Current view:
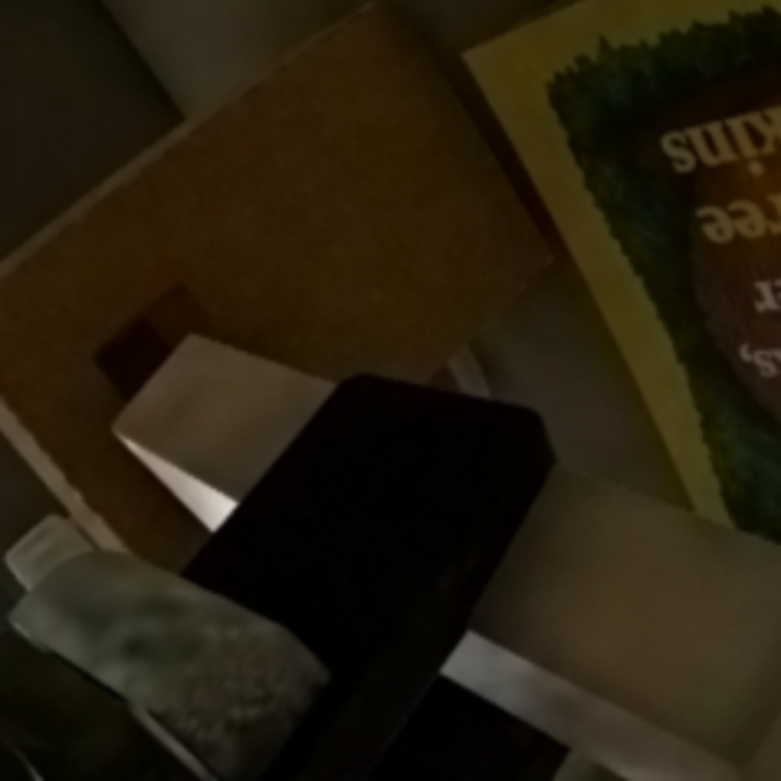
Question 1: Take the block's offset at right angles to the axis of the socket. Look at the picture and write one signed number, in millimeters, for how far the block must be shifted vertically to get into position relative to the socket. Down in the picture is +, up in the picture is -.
-5.7 mm

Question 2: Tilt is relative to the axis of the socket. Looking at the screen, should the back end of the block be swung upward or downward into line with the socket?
upward

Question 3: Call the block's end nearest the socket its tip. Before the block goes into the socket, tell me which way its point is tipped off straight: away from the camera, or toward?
Toward

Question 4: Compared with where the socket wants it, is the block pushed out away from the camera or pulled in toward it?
Pulled in

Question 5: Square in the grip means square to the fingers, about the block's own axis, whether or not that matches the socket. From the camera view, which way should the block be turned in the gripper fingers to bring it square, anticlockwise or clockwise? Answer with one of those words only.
clockwise

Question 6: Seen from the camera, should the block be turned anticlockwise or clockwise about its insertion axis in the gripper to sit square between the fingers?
Clockwise

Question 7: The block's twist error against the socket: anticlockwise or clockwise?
The twist error is anticlockwise.
